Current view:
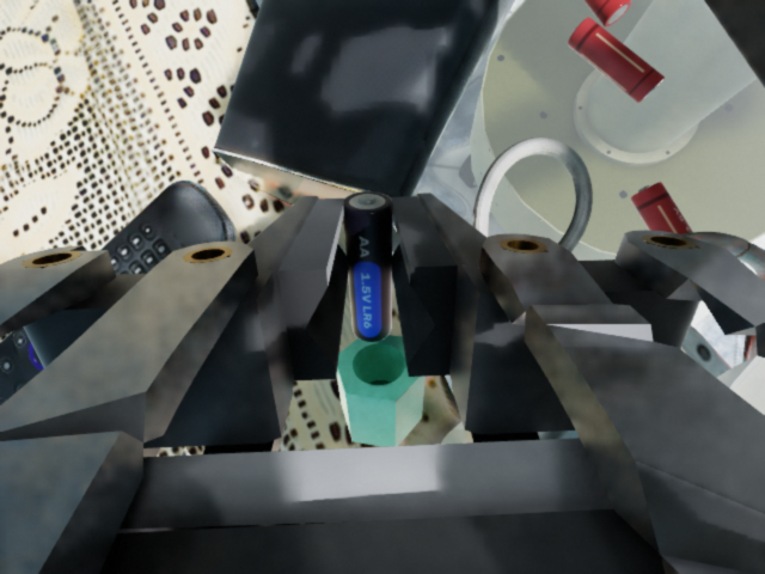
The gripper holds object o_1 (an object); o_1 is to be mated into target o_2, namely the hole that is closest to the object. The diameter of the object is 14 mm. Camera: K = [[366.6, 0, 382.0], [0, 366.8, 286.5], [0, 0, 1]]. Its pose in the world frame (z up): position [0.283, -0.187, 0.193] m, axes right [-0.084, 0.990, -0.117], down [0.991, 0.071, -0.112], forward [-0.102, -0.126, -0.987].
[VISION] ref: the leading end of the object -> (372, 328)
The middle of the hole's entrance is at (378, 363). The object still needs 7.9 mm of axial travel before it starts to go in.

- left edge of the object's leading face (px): (352, 329)
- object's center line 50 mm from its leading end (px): (367, 197)
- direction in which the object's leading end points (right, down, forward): [0.01, 0.79, 0.61]
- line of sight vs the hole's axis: 39 deg
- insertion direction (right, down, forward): [0.02, 0.78, 0.63]
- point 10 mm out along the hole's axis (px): (377, 343)
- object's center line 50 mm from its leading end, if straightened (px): (364, 198)
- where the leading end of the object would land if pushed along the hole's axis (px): (372, 343)

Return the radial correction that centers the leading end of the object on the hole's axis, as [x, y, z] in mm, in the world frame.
[6.2, 3.5, 6.2]

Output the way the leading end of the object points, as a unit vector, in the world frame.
[0.72, -0.01, -0.69]

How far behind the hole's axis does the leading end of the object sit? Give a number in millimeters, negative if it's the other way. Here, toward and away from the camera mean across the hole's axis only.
9.3

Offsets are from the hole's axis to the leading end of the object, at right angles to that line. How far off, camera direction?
9.3 mm too far from the camera.

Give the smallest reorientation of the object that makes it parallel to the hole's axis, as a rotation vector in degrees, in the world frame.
[0, 1, 0]

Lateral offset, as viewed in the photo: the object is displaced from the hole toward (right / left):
Left

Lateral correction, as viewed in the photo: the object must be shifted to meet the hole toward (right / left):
Right

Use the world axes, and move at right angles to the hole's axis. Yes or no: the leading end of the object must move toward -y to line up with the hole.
no
